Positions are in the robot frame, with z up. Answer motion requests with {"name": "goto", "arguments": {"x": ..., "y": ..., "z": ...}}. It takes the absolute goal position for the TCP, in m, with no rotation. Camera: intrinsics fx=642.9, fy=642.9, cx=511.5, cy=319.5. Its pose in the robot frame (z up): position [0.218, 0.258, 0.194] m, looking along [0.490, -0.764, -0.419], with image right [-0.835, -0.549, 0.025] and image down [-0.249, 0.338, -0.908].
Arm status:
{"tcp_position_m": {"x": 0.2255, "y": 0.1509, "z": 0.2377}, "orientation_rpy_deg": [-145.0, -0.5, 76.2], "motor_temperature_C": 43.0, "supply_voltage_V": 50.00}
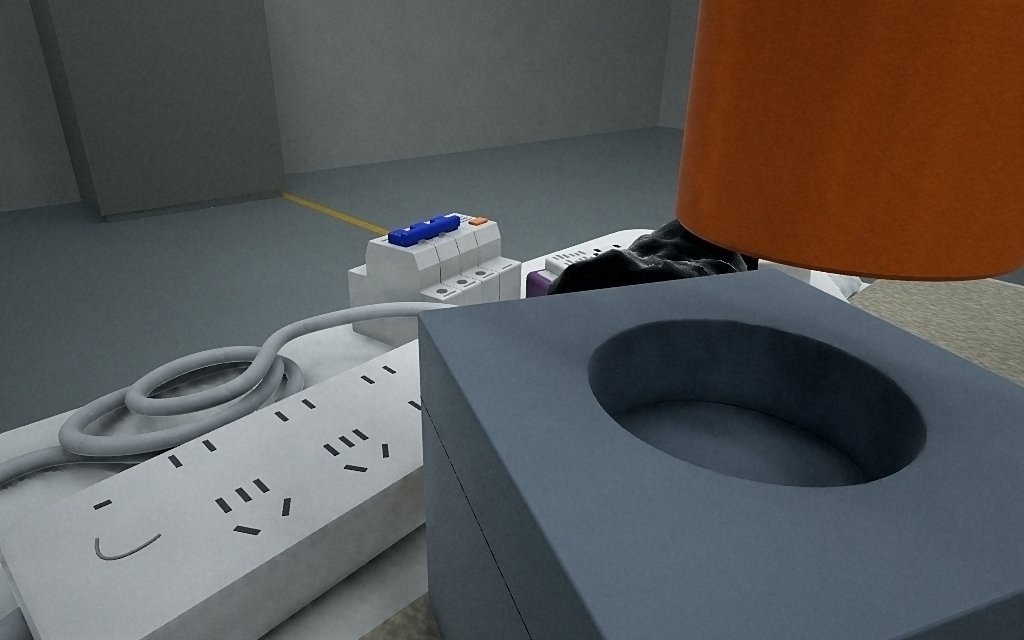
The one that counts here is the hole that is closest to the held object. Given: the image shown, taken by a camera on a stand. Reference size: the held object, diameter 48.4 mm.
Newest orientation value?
[-145.0, -0.5, 76.2]

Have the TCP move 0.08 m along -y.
{"name": "goto", "arguments": {"x": 0.2255, "y": 0.0709, "z": 0.2377}}
